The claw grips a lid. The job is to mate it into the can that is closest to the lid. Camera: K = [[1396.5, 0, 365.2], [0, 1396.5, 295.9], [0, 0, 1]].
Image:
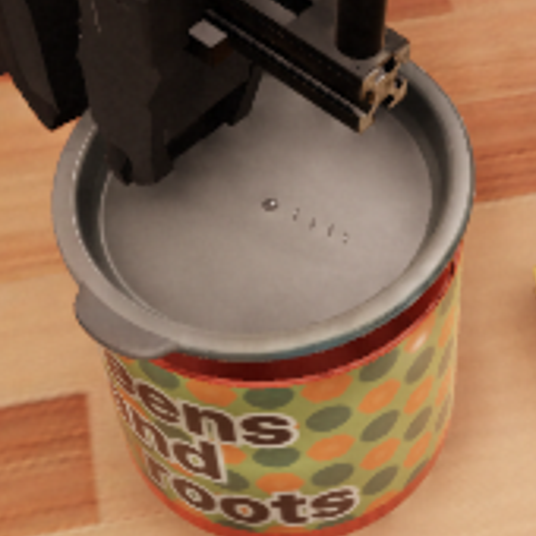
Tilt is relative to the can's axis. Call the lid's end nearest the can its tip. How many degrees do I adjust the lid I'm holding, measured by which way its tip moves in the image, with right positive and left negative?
-3°
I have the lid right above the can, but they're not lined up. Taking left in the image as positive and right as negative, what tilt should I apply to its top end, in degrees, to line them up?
-3°
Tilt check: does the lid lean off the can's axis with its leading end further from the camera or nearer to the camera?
further
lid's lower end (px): (267, 200)
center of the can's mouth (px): (268, 223)
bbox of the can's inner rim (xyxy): [79, 88, 458, 382]
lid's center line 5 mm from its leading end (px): (263, 181)
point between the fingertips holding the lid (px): (141, 114)
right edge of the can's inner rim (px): (456, 204)
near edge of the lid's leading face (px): (283, 347)
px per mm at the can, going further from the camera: 4.7
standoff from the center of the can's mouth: 5.5 mm
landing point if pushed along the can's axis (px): (269, 222)
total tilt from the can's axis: 4 degrees
